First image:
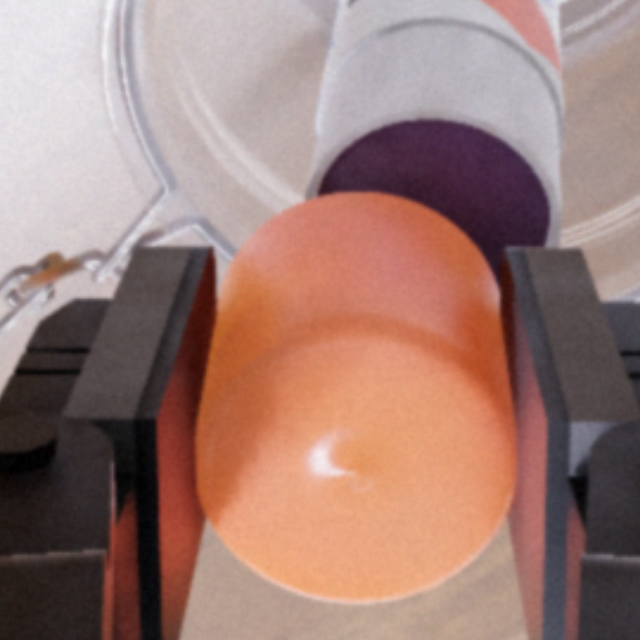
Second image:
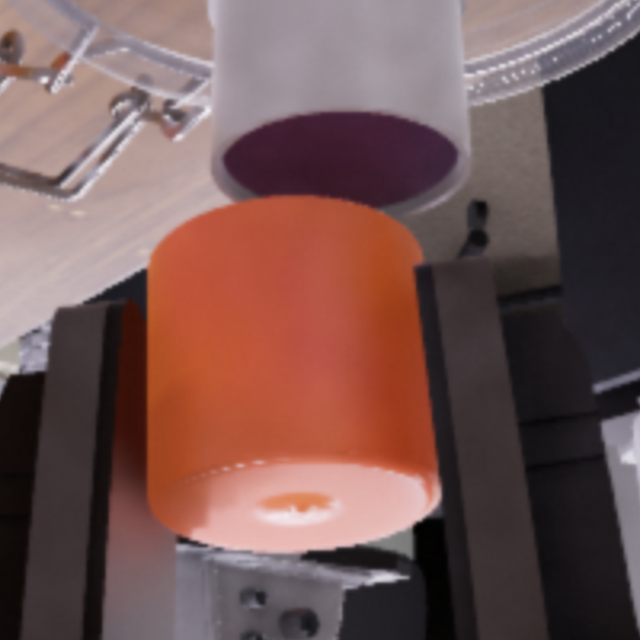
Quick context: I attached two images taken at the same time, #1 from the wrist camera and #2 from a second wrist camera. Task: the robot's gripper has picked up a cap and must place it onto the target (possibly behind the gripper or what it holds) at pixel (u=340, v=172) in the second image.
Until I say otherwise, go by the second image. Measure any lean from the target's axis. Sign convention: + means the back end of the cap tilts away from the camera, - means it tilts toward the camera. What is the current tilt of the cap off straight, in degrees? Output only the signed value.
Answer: -7.7
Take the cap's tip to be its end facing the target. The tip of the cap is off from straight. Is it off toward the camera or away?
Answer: away
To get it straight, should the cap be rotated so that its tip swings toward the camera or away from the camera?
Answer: Toward the camera
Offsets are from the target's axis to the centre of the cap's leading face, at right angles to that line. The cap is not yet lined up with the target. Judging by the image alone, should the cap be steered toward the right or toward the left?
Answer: Toward the right
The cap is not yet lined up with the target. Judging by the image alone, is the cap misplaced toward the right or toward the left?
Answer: Toward the left
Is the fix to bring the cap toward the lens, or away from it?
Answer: Toward the lens, 7.5 mm.
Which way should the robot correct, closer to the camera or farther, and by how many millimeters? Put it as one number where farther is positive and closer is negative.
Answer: -7.5 mm
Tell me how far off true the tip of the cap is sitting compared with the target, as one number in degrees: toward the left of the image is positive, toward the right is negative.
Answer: 2.9°
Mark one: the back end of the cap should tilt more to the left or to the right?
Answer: left
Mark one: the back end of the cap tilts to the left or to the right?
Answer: right
